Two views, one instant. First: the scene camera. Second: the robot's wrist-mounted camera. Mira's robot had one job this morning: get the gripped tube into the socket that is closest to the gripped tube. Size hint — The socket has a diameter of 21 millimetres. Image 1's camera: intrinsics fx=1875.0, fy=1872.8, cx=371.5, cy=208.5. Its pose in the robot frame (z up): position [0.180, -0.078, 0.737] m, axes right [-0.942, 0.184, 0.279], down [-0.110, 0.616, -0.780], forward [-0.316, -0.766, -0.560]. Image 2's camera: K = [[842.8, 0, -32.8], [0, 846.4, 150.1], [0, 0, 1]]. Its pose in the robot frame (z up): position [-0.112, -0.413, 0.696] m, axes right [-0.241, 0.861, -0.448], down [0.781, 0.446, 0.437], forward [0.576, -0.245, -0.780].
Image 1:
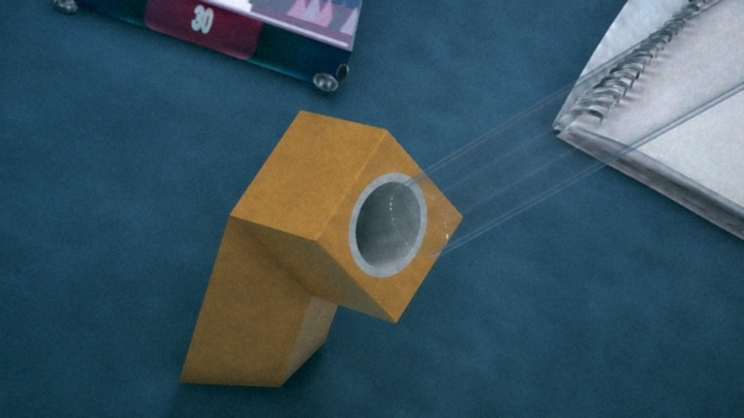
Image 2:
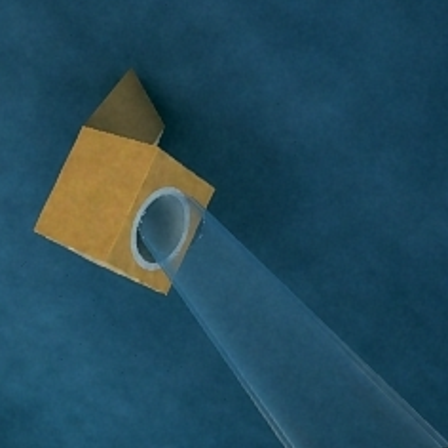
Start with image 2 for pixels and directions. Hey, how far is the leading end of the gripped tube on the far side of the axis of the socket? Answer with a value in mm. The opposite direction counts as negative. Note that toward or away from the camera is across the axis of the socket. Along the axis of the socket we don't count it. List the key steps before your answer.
Image 2: leading end at (172, 224), socket at (161, 228)
Image 1: leading end at (418, 221), socket at (388, 225)
Let g be the gap along the axis, d the offset away from image 2's camera, and s the offset downward in image 2
s ≈ -2.4 mm
In image 2 it looks 2.4 mm out along the axis: 0.79 g + 0.62 d = 2.4
In image 1 it looks -2.7 mm across the axis (down is positive): 0.96 d - 0.28 s = -2.7
Solving: g = 5.8 mm, d = -3.5 mm
Answer: -3.5
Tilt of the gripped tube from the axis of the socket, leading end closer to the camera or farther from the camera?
Farther
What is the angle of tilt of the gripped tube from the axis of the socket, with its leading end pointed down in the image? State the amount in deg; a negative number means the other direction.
-11
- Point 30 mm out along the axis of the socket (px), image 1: (479, 250)
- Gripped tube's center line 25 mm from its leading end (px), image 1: (494, 178)
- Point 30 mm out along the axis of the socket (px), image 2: (246, 260)
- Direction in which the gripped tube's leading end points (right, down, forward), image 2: [-0.02, -0.22, 0.98]
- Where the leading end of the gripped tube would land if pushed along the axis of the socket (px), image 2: (156, 218)
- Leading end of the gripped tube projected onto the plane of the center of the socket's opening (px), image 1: (401, 216)
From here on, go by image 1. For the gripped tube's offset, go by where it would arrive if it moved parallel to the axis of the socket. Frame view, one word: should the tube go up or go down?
down
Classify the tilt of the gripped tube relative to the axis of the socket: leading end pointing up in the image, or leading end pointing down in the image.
Down
